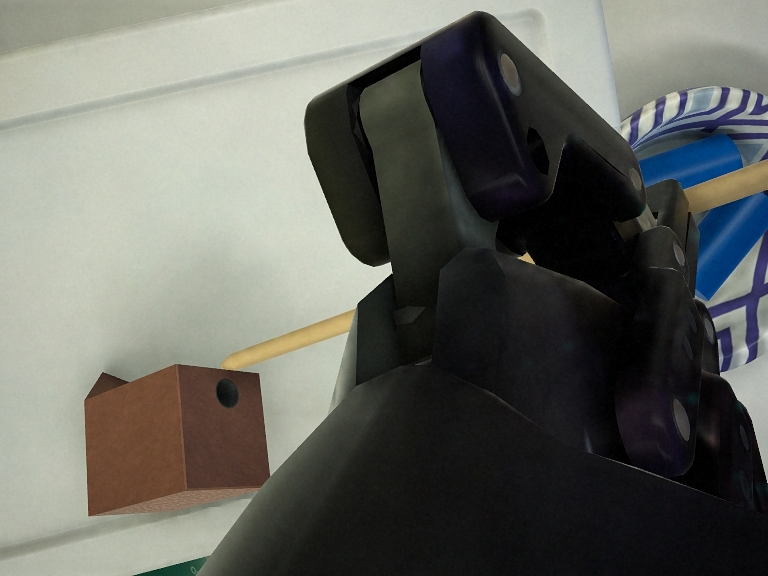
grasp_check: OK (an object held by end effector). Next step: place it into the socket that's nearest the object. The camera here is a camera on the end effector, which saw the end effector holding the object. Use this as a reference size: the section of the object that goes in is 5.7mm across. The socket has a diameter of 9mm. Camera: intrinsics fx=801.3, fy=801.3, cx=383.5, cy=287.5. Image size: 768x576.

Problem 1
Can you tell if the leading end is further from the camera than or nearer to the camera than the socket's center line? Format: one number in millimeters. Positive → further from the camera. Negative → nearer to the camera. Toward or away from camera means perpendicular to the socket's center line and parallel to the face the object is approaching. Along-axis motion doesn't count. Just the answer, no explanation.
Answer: -4
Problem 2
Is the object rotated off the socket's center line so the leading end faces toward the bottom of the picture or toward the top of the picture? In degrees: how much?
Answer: Up, 1.0°
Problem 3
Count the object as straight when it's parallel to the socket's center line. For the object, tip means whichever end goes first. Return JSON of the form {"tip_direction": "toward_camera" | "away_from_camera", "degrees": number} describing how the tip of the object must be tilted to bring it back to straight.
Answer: {"tip_direction": "away_from_camera", "degrees": 2.8}
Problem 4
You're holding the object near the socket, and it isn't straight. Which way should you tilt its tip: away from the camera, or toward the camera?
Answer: away
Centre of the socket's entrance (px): (227, 393)
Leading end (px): (222, 365)
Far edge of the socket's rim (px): (236, 389)
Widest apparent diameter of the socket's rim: 28 px
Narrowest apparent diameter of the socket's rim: 20 px
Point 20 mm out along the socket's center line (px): (270, 378)
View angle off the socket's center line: 44.7°
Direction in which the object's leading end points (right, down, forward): [-0.82, 0.30, 0.50]
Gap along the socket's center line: 6 mm
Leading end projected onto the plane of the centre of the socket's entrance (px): (210, 370)
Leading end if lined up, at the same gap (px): (239, 389)
